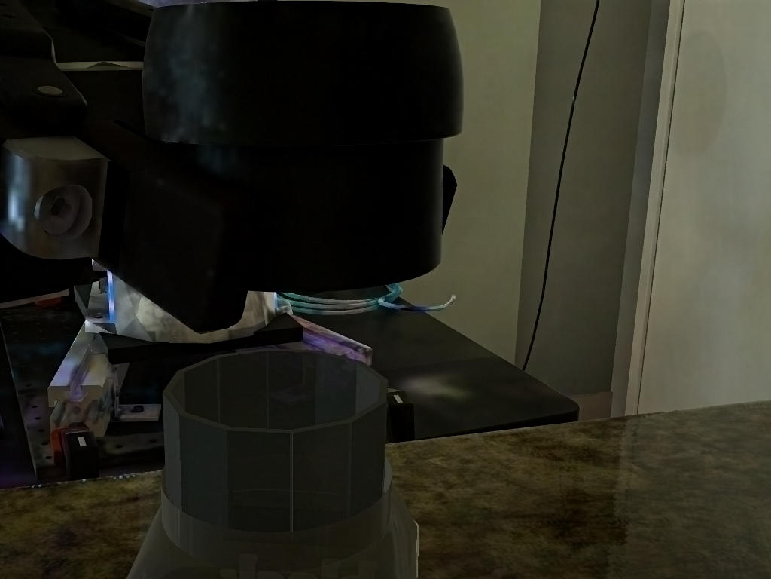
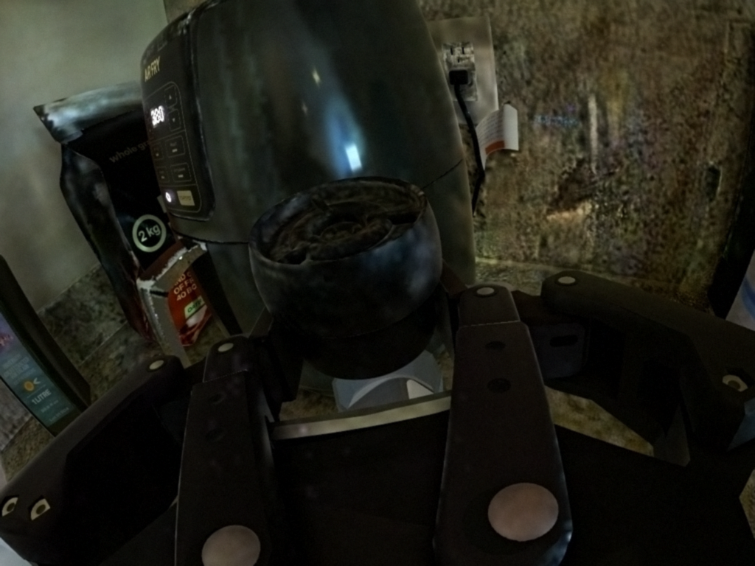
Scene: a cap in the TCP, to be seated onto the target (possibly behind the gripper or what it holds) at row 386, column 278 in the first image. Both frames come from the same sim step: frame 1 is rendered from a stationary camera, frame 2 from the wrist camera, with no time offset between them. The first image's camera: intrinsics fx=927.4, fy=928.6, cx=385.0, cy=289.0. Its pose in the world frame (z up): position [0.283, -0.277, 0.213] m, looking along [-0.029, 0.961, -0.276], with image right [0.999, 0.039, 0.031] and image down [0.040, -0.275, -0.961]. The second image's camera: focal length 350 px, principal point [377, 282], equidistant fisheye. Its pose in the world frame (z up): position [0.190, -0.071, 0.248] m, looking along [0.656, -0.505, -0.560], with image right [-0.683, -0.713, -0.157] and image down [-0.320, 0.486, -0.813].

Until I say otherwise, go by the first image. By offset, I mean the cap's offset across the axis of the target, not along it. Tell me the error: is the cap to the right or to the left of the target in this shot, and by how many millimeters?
To the right, 5.3 millimeters
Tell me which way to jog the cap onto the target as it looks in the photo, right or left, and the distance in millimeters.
Left, 5.3 millimeters
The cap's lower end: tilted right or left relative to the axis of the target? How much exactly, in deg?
Right, 1.8°
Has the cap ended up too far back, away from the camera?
No
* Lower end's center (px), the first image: [308, 262]
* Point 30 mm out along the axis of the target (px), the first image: [277, 225]
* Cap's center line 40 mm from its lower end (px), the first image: [302, 24]
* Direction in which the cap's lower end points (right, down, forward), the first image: [0.00, 0.97, 0.23]
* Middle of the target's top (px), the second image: [386, 378]
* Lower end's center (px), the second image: [365, 325]
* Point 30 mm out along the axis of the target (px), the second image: [372, 317]
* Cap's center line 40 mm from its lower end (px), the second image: [338, 218]
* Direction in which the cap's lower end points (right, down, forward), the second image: [0.16, 0.78, 0.61]
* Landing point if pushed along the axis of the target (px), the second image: [377, 371]
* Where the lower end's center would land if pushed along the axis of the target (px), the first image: [307, 388]
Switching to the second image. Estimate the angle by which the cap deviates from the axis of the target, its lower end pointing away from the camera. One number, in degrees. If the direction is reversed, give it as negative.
3.2
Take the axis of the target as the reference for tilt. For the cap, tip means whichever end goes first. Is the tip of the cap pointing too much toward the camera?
No
